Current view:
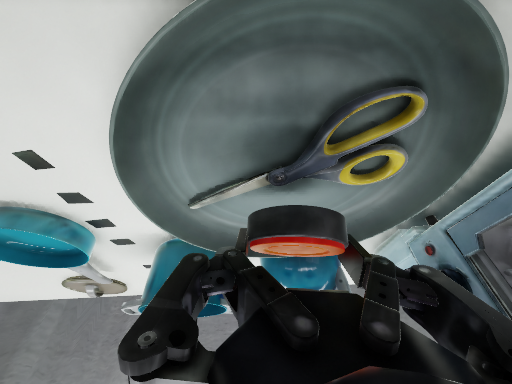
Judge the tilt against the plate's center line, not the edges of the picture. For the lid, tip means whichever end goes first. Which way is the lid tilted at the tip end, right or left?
Right

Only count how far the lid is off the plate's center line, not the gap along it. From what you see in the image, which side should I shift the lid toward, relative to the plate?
The right

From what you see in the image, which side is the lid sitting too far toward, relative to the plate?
The left

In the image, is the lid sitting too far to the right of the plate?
No

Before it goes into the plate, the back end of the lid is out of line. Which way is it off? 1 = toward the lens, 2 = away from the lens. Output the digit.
2

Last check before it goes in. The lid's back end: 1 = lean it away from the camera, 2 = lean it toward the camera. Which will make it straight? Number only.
2

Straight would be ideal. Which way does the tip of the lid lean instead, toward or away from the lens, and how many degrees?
Toward the lens, 14°

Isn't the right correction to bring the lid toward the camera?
Yes

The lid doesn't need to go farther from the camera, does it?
No, it doesn't.

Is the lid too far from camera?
Yes
